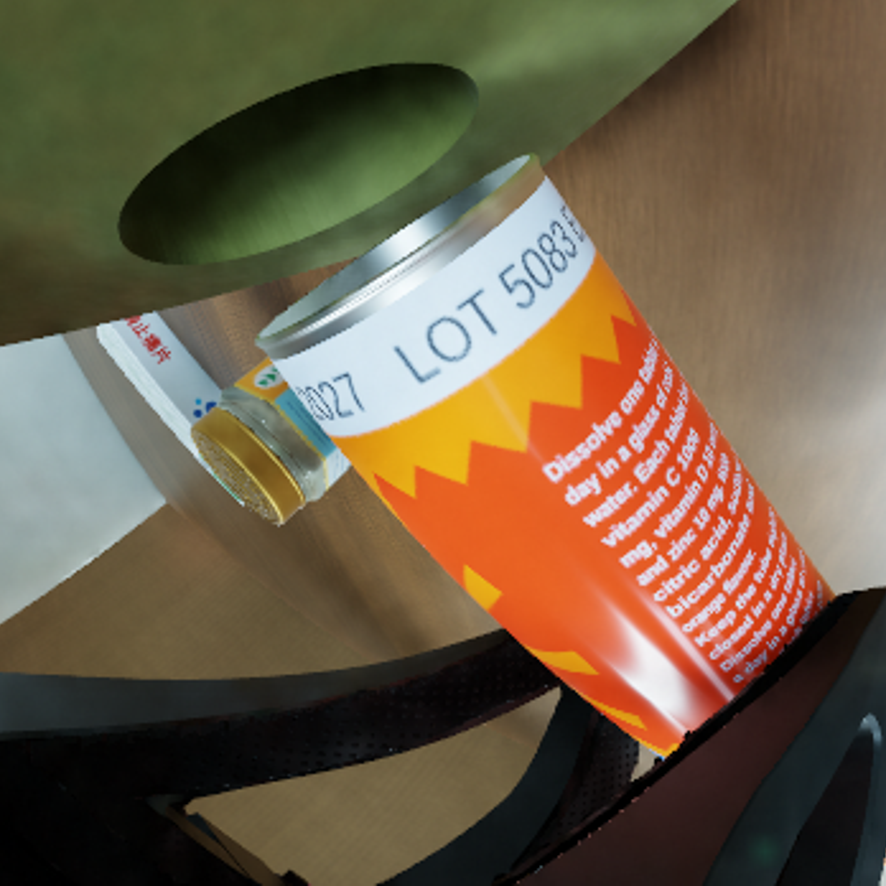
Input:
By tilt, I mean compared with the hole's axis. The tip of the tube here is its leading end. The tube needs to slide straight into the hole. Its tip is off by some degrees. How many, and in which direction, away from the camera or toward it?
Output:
15.5 degrees, toward the camera.
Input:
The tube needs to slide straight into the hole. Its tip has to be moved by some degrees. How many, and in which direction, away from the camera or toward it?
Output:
15.5 degrees, away from the camera.
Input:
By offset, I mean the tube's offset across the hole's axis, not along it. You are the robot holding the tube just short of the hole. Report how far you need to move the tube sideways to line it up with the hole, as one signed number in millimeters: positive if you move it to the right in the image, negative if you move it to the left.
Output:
-4 mm
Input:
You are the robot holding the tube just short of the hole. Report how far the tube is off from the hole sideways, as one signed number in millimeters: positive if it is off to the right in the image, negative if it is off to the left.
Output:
+4 mm
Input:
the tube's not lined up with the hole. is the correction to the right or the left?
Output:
to the left
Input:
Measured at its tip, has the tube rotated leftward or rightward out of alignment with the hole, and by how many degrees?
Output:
Leftward, 8.4°
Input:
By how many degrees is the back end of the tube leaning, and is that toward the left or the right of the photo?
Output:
8.4°, toward the right.
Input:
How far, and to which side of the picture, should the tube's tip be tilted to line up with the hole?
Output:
8.4° to the right
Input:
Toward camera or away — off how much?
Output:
7 mm away from the camera.
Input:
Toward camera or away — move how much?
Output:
7 mm toward the camera.
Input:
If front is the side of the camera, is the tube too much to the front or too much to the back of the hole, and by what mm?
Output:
Too much to the back, 7 mm.
